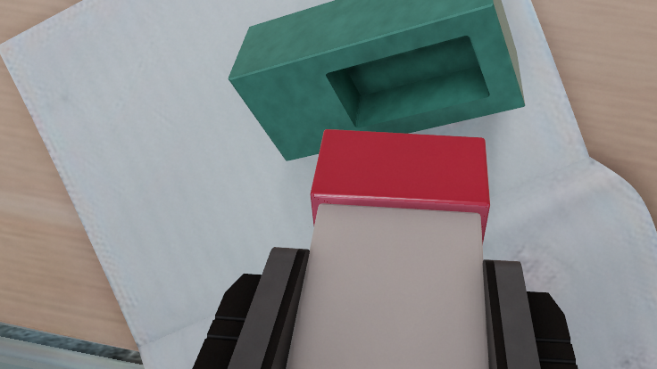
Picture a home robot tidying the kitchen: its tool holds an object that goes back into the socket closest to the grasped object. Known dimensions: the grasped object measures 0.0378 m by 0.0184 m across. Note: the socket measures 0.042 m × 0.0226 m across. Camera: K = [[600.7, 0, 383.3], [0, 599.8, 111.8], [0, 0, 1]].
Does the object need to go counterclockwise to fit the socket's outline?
Yes

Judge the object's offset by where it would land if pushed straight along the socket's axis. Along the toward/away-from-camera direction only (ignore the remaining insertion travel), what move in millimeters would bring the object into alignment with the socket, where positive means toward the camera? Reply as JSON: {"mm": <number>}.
{"mm": -2.3}

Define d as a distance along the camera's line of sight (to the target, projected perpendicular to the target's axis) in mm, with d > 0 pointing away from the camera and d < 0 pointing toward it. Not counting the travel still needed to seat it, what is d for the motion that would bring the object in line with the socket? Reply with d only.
2.3
